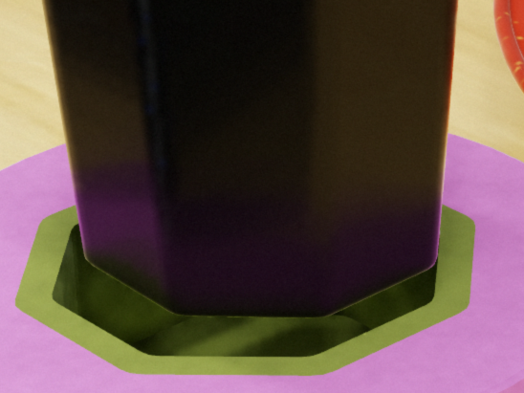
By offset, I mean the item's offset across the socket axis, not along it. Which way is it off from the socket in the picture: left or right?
Right

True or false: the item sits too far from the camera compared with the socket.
True

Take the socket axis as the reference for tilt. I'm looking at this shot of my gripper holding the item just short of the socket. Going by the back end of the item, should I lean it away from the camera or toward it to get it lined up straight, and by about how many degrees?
Away from the camera, 2.0°

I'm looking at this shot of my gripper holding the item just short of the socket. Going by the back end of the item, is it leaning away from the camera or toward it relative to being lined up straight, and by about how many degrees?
Toward the camera, 2.0°

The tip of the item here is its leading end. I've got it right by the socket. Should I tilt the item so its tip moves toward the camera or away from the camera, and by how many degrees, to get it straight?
Tip toward the camera, 2.0°
